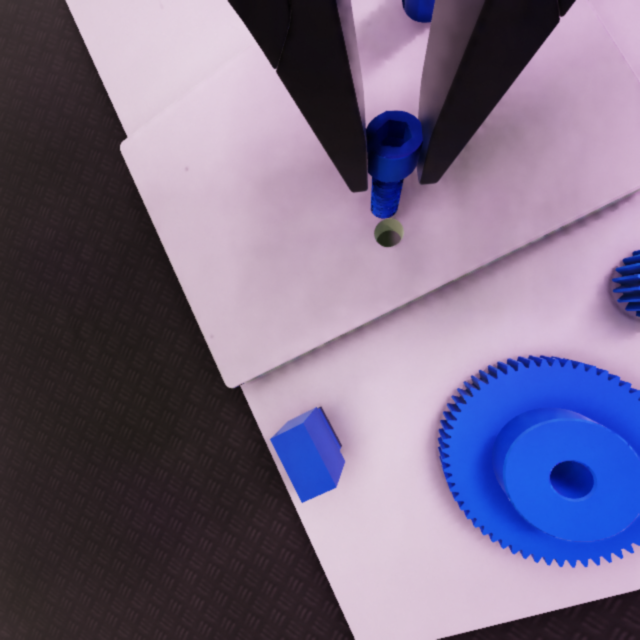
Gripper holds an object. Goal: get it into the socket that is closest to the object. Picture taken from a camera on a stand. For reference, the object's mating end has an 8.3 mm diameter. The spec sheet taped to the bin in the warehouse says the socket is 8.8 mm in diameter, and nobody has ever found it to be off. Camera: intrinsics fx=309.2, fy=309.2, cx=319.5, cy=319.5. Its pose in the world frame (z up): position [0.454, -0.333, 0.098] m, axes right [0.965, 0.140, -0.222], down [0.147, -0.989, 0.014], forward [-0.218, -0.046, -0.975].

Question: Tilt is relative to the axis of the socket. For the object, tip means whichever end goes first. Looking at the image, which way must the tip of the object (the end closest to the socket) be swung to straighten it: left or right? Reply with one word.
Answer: right
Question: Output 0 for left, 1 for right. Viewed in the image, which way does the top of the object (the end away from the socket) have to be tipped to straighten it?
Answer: 0
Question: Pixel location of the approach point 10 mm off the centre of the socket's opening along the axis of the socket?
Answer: (388, 223)
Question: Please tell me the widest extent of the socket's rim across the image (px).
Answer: 30 px
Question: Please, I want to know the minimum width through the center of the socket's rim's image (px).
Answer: 28 px
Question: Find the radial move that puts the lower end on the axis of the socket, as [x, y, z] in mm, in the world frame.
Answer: [2.3, -6.4, 0.0]
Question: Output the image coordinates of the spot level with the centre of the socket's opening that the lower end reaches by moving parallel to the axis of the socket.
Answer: (384, 211)
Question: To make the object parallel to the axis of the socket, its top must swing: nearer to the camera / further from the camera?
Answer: nearer
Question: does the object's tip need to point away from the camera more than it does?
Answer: yes
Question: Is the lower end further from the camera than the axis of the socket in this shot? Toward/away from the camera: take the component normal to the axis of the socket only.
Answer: yes
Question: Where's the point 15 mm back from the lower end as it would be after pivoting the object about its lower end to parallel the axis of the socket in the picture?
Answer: (382, 187)
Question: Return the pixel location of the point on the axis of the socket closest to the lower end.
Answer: (388, 229)
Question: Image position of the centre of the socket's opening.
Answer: (388, 232)
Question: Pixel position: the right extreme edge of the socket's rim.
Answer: (403, 231)
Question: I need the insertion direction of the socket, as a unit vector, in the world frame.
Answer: [0.00, 0.00, -1.00]
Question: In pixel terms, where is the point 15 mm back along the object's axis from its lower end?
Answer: (389, 173)
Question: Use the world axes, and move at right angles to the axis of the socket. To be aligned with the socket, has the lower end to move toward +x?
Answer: yes
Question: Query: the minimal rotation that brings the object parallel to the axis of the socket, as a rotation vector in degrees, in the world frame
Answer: [15, -4, 0]
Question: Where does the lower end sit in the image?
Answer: (384, 207)
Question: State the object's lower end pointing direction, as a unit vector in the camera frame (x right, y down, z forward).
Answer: [0.11, 0.24, 0.97]
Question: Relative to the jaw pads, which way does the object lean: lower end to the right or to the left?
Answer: left
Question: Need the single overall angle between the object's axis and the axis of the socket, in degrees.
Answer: 16°
